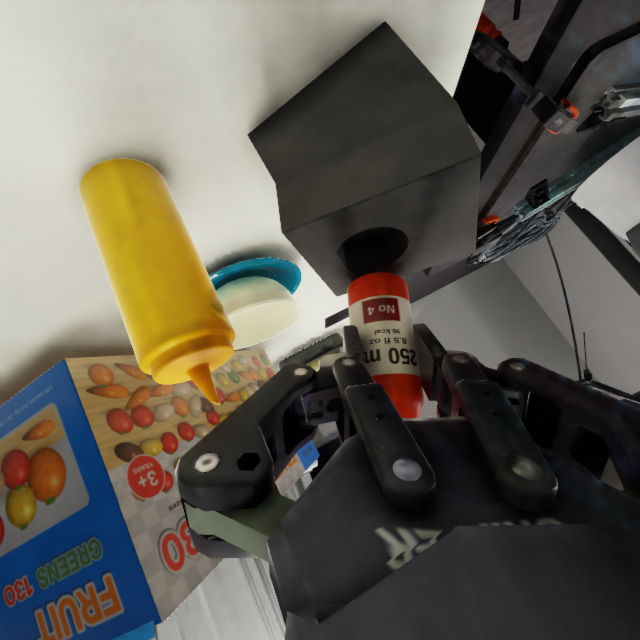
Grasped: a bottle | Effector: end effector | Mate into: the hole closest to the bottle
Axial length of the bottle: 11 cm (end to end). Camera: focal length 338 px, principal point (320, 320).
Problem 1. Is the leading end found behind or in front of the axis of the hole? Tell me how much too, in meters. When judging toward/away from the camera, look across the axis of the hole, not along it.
Behind, 0.0240 m
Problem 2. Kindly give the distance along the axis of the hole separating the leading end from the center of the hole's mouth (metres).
0.0062 m
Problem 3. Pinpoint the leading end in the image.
(375, 285)
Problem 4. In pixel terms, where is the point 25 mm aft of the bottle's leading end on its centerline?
(380, 327)
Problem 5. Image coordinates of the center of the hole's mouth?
(371, 251)
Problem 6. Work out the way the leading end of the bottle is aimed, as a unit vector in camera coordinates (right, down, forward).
[-0.04, -0.92, 0.40]
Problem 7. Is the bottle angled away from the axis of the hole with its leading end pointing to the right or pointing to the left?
Right
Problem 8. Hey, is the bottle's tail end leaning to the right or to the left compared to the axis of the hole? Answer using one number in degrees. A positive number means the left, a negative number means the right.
6
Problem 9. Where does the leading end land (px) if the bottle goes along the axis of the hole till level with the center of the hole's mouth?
(373, 275)
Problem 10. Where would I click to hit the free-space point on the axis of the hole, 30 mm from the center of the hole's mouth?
(385, 306)
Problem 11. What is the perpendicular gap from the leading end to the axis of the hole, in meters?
0.0241 m
